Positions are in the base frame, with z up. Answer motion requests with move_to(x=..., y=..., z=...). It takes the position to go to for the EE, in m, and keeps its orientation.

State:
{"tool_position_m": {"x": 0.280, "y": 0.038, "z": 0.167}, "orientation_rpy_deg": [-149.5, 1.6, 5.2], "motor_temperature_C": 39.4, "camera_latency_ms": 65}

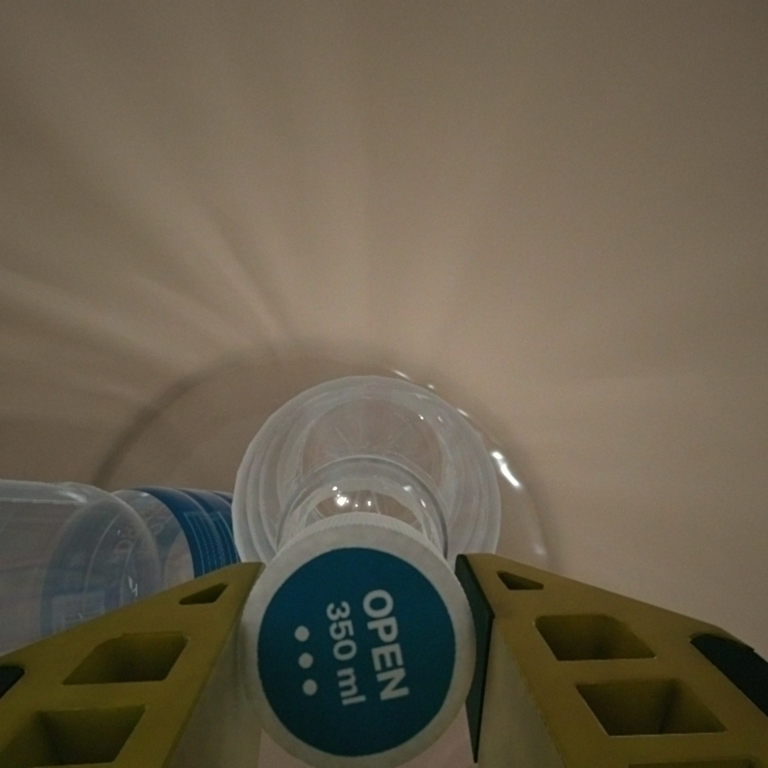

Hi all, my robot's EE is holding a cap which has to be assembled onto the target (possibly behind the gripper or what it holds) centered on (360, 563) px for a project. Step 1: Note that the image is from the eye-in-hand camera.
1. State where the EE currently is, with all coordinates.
{"x": 0.280, "y": 0.038, "z": 0.167}
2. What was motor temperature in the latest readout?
39.4 C
